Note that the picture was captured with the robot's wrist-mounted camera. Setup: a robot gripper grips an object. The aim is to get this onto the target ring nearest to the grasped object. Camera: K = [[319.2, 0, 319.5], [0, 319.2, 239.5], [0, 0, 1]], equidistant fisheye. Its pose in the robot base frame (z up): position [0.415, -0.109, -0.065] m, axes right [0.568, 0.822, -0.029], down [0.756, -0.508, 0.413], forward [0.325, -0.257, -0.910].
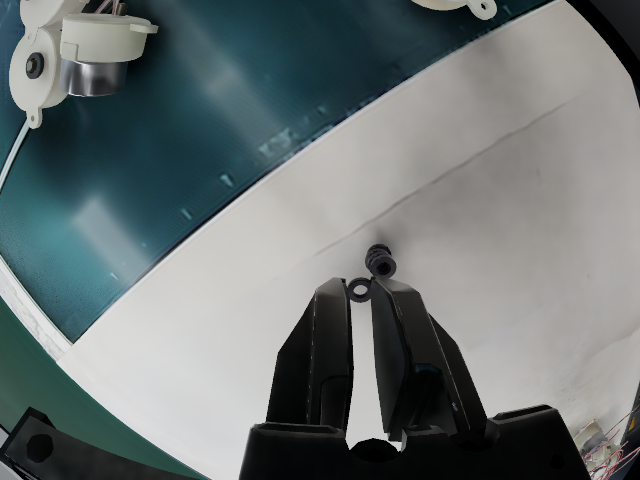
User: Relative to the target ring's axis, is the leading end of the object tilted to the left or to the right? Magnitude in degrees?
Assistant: Right, 0.6 deg
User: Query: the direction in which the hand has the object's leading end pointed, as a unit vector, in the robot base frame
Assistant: [0.02, 0.00, -1.00]
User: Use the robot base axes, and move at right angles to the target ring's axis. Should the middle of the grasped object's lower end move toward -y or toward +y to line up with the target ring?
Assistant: +y
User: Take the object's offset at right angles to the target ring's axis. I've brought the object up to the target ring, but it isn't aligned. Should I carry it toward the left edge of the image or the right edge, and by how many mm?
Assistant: The right edge, 9.6 mm
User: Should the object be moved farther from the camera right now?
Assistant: No
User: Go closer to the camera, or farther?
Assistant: Closer.
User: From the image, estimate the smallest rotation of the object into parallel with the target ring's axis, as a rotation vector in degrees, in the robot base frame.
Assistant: [0, 1, 0]
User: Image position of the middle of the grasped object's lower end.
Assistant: (360, 288)
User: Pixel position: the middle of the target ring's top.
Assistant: (383, 268)
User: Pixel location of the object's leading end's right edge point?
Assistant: (373, 285)
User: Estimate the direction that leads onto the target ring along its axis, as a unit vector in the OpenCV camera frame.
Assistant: [0.03, -0.41, 0.91]
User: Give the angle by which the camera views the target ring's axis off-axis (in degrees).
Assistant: 31.0 deg
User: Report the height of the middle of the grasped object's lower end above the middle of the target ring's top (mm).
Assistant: 5.4 mm
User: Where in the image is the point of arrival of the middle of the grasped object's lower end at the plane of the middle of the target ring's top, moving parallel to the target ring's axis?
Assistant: (359, 280)
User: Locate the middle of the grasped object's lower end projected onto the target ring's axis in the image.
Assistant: (386, 276)
